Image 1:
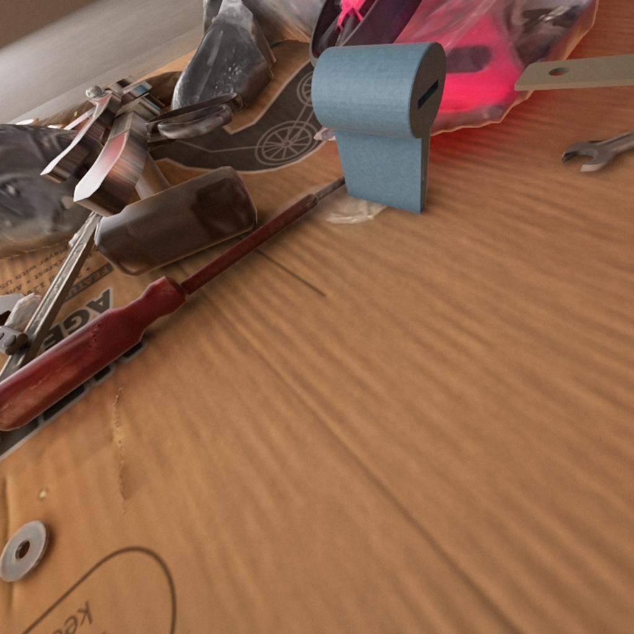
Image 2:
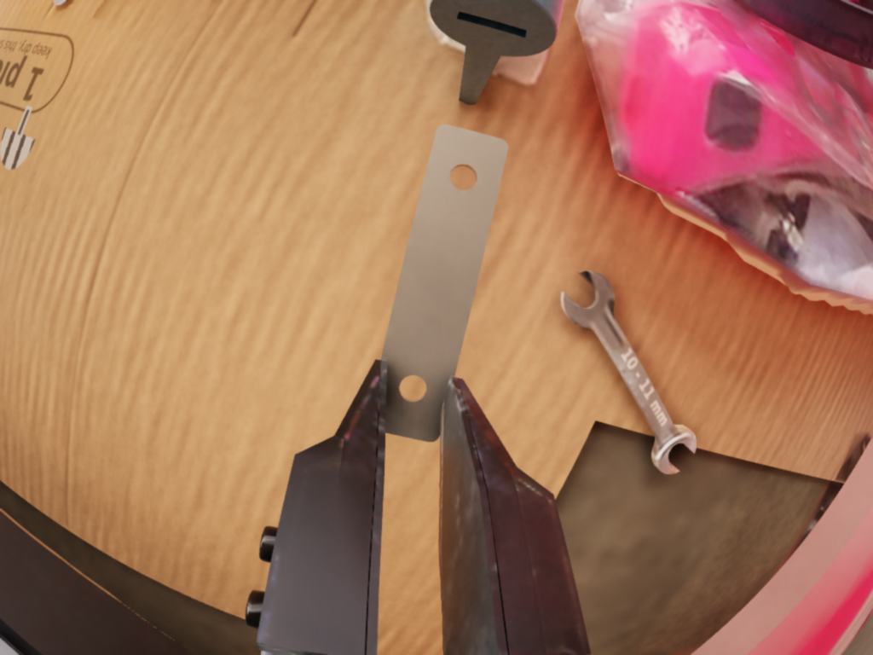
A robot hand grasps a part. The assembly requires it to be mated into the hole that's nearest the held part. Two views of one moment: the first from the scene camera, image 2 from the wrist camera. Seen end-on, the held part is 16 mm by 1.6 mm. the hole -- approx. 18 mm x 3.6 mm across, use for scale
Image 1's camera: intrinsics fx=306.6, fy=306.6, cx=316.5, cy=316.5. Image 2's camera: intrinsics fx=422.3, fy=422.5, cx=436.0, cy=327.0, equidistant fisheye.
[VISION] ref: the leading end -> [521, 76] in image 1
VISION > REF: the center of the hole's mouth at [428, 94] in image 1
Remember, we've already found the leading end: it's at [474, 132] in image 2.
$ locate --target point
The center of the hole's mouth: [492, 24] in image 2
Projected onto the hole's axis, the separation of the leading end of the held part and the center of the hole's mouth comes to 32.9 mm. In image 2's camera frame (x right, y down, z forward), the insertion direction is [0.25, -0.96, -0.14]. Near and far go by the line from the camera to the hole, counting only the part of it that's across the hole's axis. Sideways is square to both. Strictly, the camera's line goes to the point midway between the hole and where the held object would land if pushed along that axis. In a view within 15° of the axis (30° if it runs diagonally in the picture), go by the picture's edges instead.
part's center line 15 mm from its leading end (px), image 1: [573, 73]
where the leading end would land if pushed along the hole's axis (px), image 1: [431, 76]
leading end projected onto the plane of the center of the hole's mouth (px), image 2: [505, 16]
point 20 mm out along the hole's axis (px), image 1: [477, 95]

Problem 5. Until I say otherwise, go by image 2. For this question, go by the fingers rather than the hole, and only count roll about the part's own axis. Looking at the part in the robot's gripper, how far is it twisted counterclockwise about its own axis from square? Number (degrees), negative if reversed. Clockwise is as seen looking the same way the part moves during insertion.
+6.4

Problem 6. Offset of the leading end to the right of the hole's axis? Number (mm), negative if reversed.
+3

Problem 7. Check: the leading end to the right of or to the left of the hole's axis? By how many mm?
3 mm right
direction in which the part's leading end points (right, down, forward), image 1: [-0.76, -0.35, 0.55]
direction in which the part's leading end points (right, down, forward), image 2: [0.23, -0.97, -0.07]

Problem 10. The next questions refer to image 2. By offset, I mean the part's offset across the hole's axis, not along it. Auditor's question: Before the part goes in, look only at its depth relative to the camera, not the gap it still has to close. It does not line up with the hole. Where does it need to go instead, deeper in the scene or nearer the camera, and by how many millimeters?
Deeper in the scene, 5 mm

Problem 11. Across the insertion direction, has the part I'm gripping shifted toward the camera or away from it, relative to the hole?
It has shifted toward the camera.

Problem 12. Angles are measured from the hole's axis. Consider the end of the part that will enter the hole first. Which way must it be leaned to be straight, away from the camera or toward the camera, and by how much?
Toward the camera, 3.8°

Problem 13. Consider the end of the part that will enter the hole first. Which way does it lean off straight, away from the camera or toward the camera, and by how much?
Away from the camera, 3.8°
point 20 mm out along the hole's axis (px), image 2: [473, 88]

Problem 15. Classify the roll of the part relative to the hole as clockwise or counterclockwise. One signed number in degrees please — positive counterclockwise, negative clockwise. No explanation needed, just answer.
-0.2
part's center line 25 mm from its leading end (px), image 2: [448, 240]

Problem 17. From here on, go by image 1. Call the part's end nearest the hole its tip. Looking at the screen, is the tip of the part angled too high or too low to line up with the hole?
Too low

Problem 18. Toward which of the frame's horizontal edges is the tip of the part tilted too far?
Toward the bottom edge
